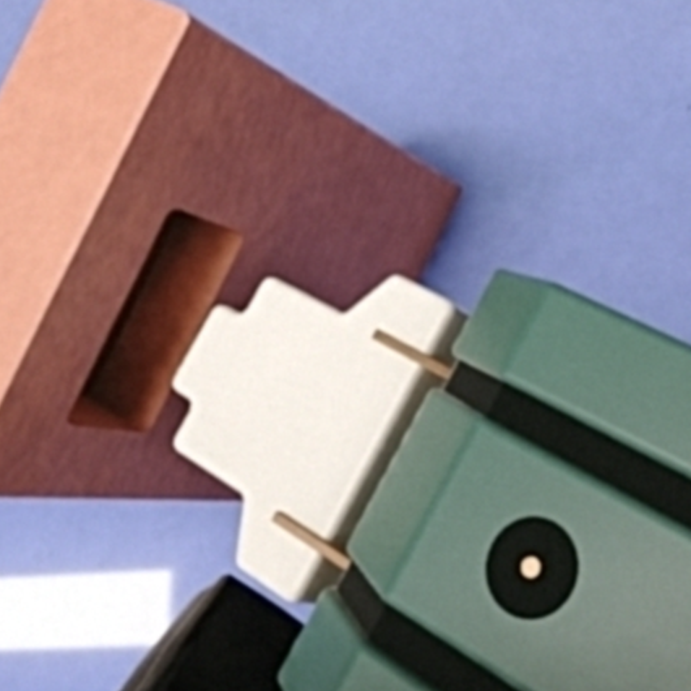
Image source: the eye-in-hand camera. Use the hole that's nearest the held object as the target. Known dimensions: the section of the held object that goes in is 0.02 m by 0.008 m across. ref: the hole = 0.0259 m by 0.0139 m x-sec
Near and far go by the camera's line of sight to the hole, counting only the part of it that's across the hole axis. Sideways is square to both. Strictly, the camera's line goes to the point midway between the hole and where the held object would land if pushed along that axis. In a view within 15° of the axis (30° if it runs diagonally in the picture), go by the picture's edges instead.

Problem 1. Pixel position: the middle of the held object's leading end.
(214, 352)
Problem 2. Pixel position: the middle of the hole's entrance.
(159, 324)
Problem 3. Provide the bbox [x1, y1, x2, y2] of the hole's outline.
[63, 206, 245, 432]
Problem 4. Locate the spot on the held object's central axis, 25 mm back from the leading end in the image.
(387, 454)
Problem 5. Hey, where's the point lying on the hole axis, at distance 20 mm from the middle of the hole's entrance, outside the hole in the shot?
(293, 399)
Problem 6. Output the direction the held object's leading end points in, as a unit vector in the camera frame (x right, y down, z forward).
[-0.82, -0.36, 0.45]
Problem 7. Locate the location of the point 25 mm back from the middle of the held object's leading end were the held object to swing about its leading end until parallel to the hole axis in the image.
(397, 454)
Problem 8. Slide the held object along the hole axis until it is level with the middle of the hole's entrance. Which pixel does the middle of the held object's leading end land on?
(148, 315)
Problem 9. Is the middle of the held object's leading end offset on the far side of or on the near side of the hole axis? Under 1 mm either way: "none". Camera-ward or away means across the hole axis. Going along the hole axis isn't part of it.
near side
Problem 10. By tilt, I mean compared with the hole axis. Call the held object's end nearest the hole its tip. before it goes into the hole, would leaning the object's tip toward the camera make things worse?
no
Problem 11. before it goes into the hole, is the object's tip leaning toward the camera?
no
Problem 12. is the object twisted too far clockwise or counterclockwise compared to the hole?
clockwise
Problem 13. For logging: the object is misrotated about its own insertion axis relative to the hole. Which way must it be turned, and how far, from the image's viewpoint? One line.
counterclockwise 5 degrees
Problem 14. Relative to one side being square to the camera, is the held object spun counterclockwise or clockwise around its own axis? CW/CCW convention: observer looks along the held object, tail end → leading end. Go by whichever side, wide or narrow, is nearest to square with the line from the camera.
counterclockwise
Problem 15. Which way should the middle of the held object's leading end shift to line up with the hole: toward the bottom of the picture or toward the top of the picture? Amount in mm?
0.3 mm down
